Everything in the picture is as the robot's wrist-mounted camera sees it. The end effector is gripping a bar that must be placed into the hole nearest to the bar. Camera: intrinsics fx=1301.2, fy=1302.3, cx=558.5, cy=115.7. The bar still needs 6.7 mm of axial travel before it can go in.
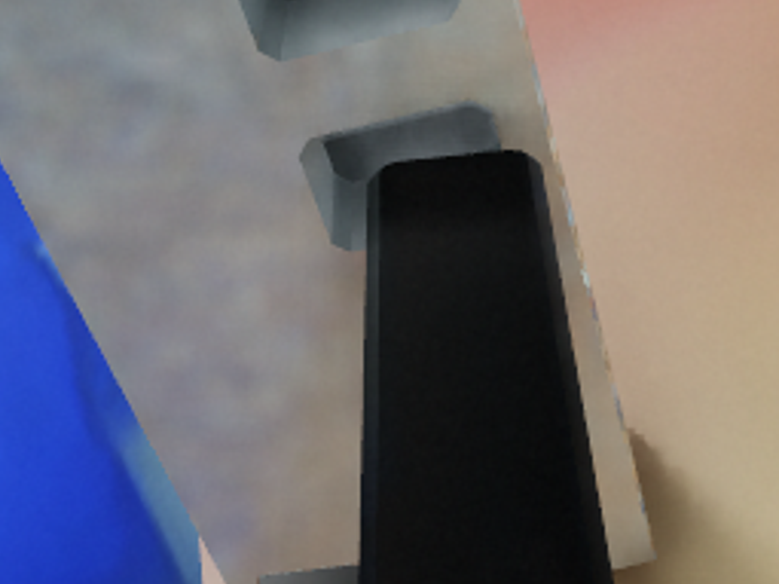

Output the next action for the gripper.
Twist the bar 9° counterclockwise, as seen from its rear end. Shift the bar 4.6 mm left and 2.1 mm to the far side. Then slide it straight in.

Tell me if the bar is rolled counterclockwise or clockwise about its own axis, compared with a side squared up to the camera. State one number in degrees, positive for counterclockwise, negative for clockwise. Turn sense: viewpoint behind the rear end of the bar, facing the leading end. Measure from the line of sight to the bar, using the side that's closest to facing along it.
+2

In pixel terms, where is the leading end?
(458, 195)

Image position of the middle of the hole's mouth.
(409, 178)

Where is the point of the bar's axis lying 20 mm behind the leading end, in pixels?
(468, 338)

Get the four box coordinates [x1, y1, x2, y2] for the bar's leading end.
[370, 139, 540, 249]

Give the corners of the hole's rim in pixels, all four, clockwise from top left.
(293, 142), (487, 95), (519, 211), (336, 256)

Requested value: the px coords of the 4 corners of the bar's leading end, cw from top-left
(370, 156), (534, 139), (540, 232), (385, 249)

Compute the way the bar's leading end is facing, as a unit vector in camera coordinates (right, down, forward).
[-0.11, -0.54, 0.84]

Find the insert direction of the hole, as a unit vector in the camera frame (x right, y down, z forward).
[-0.12, -0.52, 0.85]

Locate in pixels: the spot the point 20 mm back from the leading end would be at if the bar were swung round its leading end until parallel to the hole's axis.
(472, 334)

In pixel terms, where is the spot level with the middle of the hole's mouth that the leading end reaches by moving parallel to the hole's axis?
(454, 156)

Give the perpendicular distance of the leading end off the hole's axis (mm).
5.0
